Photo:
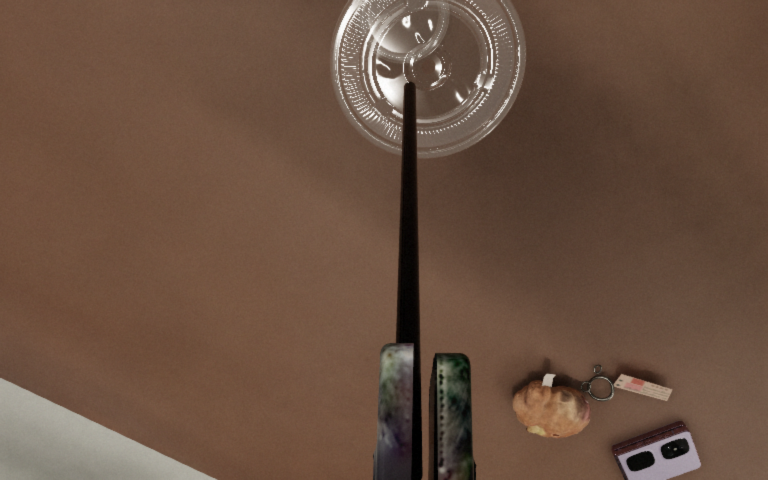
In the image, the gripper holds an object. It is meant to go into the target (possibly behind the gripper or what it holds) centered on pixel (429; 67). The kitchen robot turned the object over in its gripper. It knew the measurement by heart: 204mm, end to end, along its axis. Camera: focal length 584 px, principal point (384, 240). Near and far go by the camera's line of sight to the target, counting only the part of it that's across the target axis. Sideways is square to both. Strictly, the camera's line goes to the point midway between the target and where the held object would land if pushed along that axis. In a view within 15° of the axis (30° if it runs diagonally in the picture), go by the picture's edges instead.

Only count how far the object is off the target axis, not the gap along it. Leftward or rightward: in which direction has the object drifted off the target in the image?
Leftward
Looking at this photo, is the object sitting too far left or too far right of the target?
It's sitting too far left.
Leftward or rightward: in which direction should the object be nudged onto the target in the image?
Rightward
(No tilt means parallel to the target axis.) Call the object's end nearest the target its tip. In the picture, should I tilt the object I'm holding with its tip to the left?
Yes
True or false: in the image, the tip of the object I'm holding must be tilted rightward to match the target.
False
